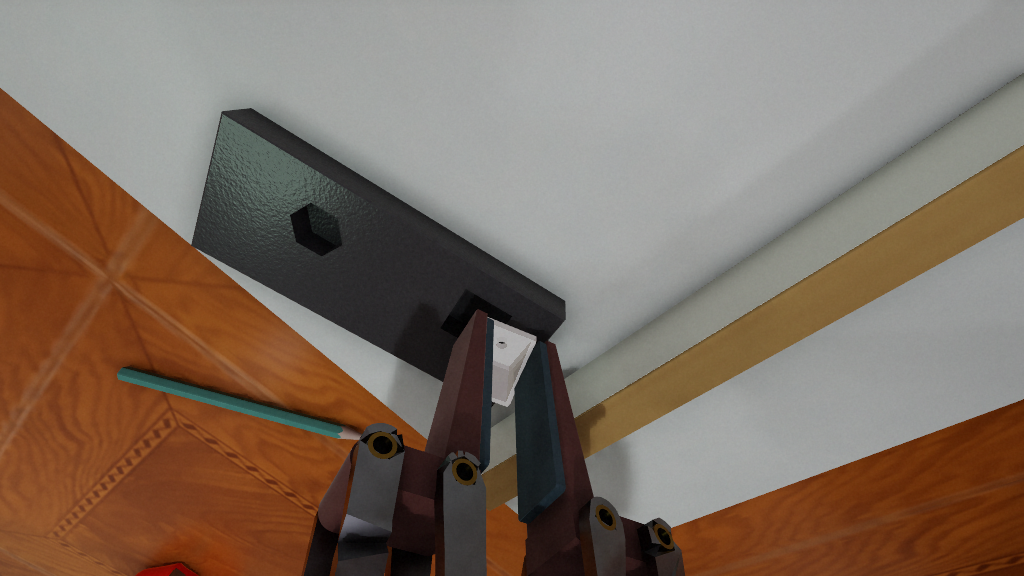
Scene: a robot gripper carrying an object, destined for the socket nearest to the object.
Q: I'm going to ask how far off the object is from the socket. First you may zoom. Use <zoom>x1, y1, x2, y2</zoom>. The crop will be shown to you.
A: <zoom>420, 200, 670, 450</zoom>
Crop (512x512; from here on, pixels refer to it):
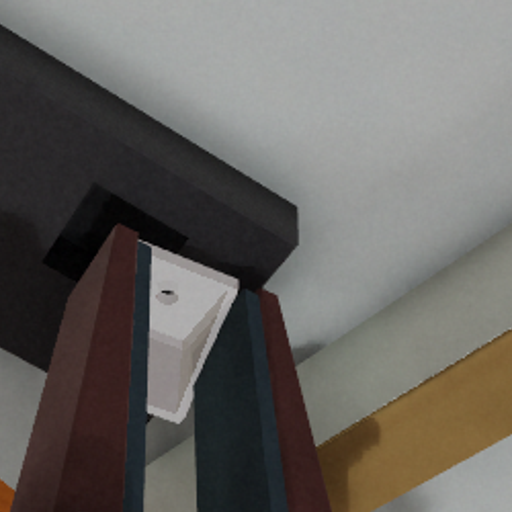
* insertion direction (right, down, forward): [0.11, -0.46, 0.88]
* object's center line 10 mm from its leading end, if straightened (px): (156, 324)
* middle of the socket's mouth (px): (113, 250)
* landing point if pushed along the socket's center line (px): (168, 272)
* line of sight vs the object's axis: 50°
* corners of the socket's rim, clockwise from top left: (93, 182), (188, 238), (131, 313), (41, 262)
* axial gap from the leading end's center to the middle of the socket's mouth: 7.1 mm
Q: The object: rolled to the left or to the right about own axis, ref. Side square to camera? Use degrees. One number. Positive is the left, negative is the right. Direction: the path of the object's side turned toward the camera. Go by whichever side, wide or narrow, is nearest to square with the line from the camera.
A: -22
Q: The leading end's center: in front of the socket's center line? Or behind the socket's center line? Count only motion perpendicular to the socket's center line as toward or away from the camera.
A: behind
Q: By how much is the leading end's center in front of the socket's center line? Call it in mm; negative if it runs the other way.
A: -1.6
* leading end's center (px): (163, 293)
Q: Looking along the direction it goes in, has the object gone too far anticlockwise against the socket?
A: Yes
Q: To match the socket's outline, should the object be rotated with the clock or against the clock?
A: with
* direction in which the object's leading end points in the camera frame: [0.07, -0.66, 0.75]
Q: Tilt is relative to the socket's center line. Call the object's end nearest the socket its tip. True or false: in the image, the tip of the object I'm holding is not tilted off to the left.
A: False
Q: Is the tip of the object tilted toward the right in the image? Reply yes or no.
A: no
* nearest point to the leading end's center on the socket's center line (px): (106, 270)
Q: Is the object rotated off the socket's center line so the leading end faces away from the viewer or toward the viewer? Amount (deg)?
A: 13° toward
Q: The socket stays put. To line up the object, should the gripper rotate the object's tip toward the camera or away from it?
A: Rotate the tip 13° away from the camera.
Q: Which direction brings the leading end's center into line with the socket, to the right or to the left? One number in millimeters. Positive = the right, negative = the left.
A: -11.9
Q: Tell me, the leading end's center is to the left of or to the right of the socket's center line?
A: right
